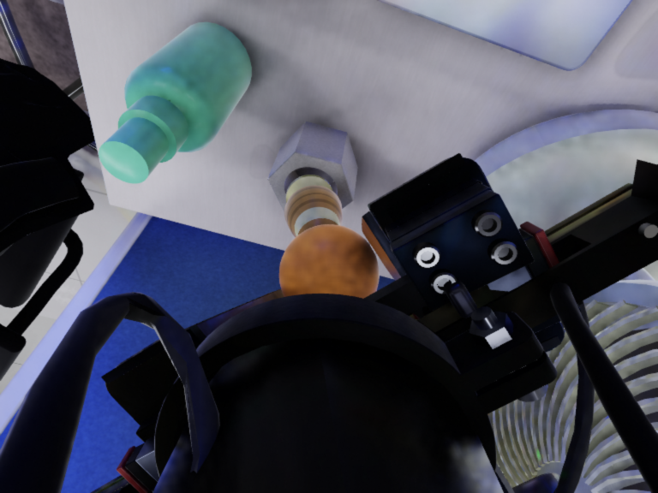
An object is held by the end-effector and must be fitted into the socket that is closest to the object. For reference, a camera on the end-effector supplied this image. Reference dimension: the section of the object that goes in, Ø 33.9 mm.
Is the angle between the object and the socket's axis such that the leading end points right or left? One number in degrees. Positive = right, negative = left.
-12

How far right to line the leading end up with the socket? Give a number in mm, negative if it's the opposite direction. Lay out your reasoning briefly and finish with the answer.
Leading end at (309, 196), socket at (310, 190)
Gap along the axis ≈ 7.1 mm
Pushed straight in, it lands at (311, 190)
Its miss has a component of 0.7 px right
Scale that way ≈ 1.56 px/mm
Offset = 0.7 / 1.56 = 0.4 mm
=> -0.4

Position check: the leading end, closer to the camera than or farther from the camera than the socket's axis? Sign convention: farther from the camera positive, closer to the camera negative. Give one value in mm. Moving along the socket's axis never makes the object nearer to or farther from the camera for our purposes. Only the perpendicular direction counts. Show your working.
Leading end at (309, 196), socket at (310, 190)
Gap along the axis ≈ 7.1 mm
Pushed straight in, it lands at (311, 190)
Its miss has a component of 0.1 px closer to the camera
Scale that way ≈ 1.24 px/mm
Offset = 0.1 / 1.24 = 0.1 mm
=> -0.1

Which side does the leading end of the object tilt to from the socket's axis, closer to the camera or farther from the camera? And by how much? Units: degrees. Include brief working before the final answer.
Leading end at (309, 196)
50 mm back along its center line: (320, 237)
If it were straight, that would be at (294, 253)
The difference has a component of 17.7 px closer to the camera
At about 1.31 px/mm, that's 17.7 / 1.31 = 13.5 mm
Its tail end leans asin(13.5 / 50) = 16° that way, so its leading end points farther from the camera
=> 16 degrees farther
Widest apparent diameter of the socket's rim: 54 px
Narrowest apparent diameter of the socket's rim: 43 px
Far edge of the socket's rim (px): (305, 209)
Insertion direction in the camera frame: [0.13, -0.70, 0.70]
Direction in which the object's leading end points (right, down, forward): [-0.15, -0.53, 0.83]
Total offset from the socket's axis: 0.5 mm
